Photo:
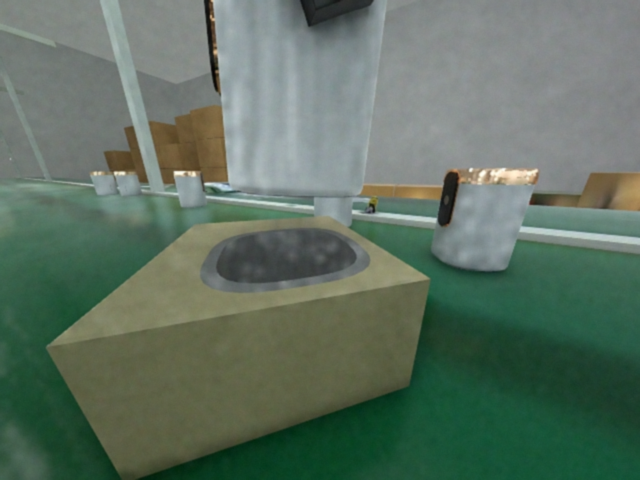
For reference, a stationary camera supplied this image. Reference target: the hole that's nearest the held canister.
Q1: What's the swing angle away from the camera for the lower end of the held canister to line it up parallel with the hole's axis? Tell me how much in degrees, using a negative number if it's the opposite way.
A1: -0.9

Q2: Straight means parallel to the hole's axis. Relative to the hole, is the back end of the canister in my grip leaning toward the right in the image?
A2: Yes

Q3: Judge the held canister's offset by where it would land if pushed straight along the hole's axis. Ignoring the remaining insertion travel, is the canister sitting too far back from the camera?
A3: Yes.

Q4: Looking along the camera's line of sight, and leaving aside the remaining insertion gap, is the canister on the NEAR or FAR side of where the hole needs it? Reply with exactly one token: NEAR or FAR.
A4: FAR

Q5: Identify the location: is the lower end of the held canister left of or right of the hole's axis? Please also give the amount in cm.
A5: right, 0.42 cm

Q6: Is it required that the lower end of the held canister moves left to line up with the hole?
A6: yes

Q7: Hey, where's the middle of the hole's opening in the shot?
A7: (287, 248)

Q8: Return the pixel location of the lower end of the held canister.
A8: (295, 189)

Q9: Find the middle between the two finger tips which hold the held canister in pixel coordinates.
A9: (309, 46)

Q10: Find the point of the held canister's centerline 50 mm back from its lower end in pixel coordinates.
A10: (298, 33)

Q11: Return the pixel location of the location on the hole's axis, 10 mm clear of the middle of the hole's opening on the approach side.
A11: (286, 224)

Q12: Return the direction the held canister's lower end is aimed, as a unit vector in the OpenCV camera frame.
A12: [-0.06, 0.94, 0.33]

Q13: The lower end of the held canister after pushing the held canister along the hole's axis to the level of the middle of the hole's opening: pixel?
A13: (297, 240)

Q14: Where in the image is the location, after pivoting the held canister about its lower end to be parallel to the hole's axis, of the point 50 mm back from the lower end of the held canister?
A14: (289, 33)

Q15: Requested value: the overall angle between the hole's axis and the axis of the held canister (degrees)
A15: 3.7 degrees
